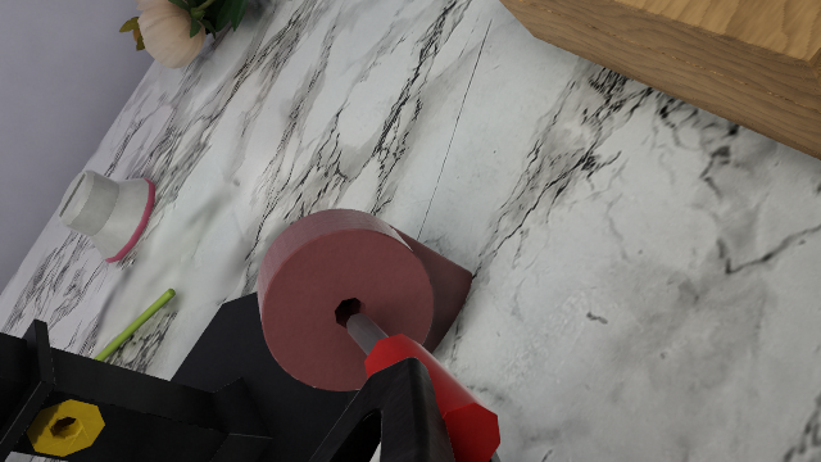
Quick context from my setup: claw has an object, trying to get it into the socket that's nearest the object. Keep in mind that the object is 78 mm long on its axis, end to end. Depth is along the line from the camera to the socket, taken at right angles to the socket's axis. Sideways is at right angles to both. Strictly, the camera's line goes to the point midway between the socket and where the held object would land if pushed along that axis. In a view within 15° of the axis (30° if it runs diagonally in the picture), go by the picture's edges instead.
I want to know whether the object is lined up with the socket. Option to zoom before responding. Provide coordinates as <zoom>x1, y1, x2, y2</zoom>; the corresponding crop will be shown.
<zoom>310, 270, 440, 400</zoom>
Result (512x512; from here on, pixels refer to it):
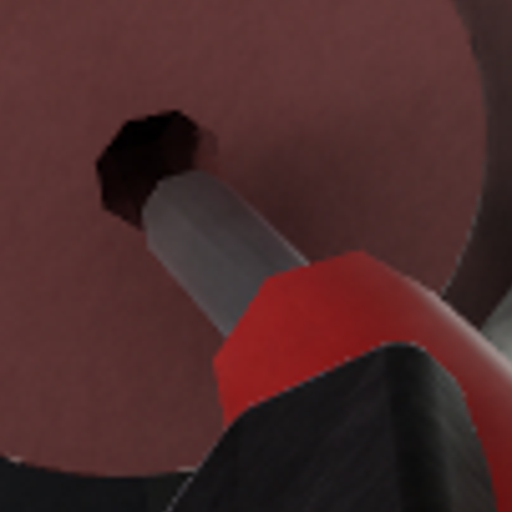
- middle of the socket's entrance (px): (160, 171)
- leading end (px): (171, 196)
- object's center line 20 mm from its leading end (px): (252, 284)
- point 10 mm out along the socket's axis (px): (185, 223)
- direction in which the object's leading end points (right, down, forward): [-0.36, -0.19, 0.92]
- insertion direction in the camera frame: [-0.26, -0.27, 0.93]
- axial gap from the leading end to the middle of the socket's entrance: 6 mm
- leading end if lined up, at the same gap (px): (175, 202)
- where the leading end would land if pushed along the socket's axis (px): (157, 166)

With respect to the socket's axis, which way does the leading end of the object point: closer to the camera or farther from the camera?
farther

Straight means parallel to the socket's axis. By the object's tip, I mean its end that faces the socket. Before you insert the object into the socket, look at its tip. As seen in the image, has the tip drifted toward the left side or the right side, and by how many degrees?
The left side, 7.1 degrees
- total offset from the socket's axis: 1 mm
